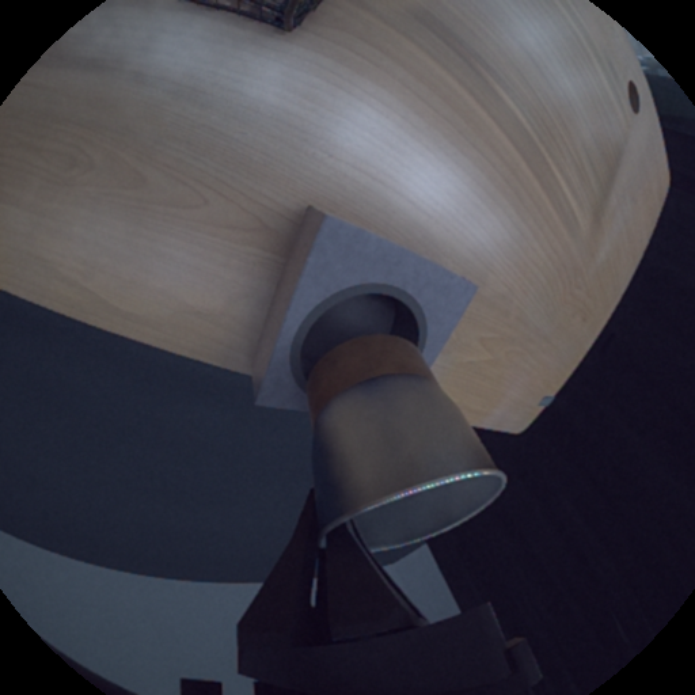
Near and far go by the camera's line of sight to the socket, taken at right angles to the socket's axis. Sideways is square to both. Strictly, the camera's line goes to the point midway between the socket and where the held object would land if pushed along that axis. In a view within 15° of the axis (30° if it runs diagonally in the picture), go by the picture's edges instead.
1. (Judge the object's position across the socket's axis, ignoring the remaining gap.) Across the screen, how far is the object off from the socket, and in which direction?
7 mm to the left

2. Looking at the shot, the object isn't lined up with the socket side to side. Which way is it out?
Left

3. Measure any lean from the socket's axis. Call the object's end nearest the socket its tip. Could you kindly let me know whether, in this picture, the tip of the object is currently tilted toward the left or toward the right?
The tip is tilted toward the right.

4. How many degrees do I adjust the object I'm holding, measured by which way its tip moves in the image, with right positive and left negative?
-7°

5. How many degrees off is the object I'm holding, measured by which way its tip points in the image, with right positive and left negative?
7°

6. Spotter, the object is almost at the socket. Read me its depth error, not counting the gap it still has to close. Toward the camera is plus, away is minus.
-12 mm

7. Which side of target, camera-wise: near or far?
Far.

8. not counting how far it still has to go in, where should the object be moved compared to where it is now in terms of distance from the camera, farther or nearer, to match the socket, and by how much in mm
nearer, 12 mm
